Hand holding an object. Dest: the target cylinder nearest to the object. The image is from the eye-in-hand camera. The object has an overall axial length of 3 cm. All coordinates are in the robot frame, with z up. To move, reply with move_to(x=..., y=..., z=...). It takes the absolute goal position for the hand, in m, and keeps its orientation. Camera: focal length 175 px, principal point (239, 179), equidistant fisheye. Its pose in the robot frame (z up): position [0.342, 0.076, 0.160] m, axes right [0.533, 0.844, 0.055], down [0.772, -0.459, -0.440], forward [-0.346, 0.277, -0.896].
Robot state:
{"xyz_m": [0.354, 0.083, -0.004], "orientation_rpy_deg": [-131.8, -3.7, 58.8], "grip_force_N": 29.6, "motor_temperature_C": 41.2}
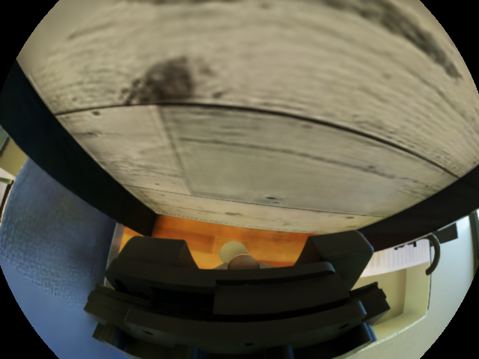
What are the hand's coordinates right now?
[0.354, 0.083, -0.004]
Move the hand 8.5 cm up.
move_to(x=0.354, y=0.083, z=0.081)
